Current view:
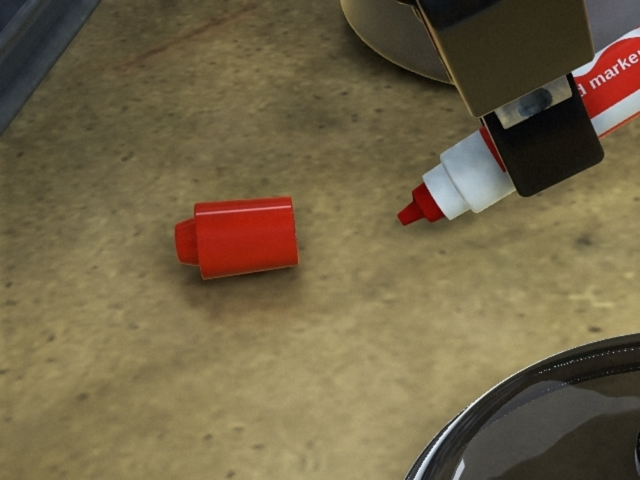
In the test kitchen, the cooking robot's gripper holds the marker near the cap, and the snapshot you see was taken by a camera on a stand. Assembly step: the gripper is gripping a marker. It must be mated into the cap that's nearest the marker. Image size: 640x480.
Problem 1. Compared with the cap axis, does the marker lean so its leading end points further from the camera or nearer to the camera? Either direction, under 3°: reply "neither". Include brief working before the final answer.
If it were straight, the marker would be seen about 93° from end-on
It's seen about 82° from end-on
Its back end leans 93 - 82 = 11° nearer to the camera, so its leading end points further from the camera
Final answer: further
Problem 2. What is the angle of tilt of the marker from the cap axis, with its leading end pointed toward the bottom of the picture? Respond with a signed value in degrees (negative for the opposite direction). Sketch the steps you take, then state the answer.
Leading end at x=400, y=220
50 mm back along its center line: x=583, y=106
If it were straight, that would be at x=611, y=196
The difference has a component of 92.4 px toward the top of the picture
At about 4.29 px/mm, that's 92.4 / 4.29 = 21.5 mm
Its back end leans asin(21.5 / 50) = 25° that way, so its leading end points toward the bottom of the picture
Final answer: +25
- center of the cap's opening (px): x=295, y=230
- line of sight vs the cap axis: 90°
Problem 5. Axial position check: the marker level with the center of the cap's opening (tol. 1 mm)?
no
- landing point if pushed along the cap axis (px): x=295, y=231
